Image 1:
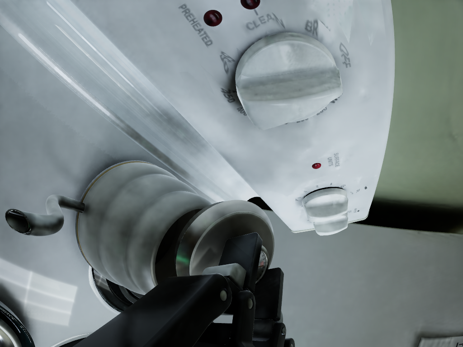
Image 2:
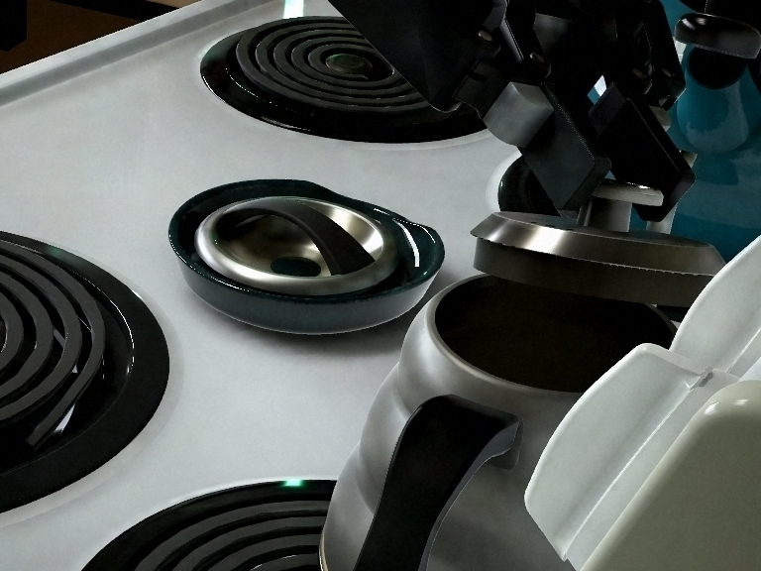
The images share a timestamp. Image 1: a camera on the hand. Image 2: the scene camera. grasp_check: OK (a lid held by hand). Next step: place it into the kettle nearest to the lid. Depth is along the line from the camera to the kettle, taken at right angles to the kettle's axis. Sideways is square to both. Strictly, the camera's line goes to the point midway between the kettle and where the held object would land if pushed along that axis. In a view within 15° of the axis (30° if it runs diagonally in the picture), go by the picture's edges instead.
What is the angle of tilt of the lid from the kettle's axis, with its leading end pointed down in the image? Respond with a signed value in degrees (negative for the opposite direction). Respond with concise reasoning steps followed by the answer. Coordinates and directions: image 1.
Leading end at (224,251)
10 mm back along its center line: (231,256)
If it were straight, that would be at (235,255)
The difference has a component of 2.4 px down in the image
At about 1.36 px/mm, that's 2.4 / 1.36 = 1.8 mm
Its back end leans asin(1.8 / 10) = 10° that way, so its leading end points up in the image
So: -10
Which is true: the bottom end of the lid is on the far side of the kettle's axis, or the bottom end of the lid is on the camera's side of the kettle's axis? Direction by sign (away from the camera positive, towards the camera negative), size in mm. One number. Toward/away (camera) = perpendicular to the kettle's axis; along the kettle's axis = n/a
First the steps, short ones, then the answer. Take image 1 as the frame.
Image 1: leading end at (224,251), kettle at (194,255)
Image 2: leading end at (594,284), kettle at (554,330)
Let g be the gap along the axis, d the offset away from image 1's camera, and s the offset downward in image 1
s ≈ -11.9 mm
In image 1 it looks 18.5 mm out along the axis: 0.78 g + 0.63 d + 0.03 s = 18.5
In image 2 it looks 16.5 mm out along the axis: 0.87 g - 0.44 d + 0.21 s = 16.5
Solving: g = 22.7 mm, d = 1.8 mm
So: 1.8
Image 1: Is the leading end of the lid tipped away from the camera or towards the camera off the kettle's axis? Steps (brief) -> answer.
Leading end at (224,251)
10 mm back along its center line: (231,256)
If it were straight, that would be at (235,255)
The difference has a component of 2.2 px towards the camera
At about 0.68 px/mm, that's 2.2 / 0.68 = 3.2 mm
Its back end leans asin(3.2 / 10) = 19° that way, so its leading end points away from the camera
So: away
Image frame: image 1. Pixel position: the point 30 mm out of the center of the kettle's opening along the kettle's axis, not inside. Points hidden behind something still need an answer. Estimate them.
(224,268)
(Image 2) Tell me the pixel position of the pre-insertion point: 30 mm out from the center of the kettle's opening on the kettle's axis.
(568,249)
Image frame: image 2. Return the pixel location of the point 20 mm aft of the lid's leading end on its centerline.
(604,221)
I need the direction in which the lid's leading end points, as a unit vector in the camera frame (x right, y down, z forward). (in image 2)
[-0.14, 0.98, 0.11]
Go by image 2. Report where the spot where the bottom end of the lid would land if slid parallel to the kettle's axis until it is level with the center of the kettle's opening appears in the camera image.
(583,345)
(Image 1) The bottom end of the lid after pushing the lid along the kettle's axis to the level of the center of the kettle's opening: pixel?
(201,243)
